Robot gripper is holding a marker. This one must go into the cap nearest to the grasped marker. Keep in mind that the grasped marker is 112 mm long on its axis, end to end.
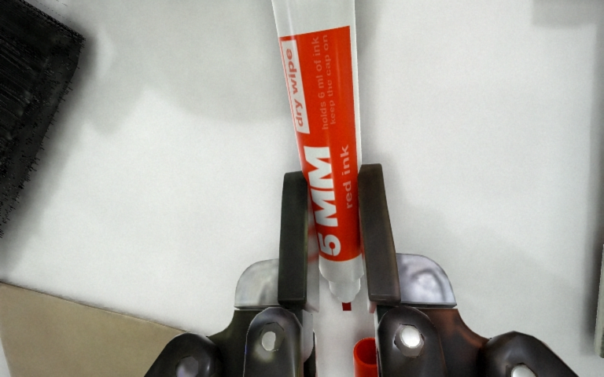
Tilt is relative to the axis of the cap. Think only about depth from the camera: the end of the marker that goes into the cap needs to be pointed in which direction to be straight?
Toward the camera
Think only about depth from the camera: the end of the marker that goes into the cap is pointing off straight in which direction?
Away from the camera
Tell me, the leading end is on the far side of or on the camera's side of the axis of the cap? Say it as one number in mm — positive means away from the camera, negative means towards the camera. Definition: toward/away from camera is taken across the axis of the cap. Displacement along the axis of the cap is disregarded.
-2.3
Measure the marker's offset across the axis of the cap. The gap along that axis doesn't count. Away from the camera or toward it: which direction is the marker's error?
Toward the camera.
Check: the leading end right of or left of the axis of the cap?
Left
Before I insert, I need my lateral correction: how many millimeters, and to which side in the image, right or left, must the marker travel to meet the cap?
6.9 mm, right
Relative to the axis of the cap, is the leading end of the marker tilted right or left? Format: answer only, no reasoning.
Left
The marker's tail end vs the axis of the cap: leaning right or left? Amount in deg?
Right, 1.9°
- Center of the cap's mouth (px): x=370, y=351
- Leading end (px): x=347, y=307
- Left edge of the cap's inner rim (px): x=356, y=352
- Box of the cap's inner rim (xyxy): [356, 339, 385, 364]
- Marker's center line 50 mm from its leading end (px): x=334, y=196
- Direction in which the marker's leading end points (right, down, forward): [0.15, 0.86, 0.48]
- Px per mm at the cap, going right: 2.4
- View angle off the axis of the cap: 41.2°
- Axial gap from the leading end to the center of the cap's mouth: 25.8 mm
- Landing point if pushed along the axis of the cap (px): x=354, y=357
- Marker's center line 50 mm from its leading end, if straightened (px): x=328, y=186
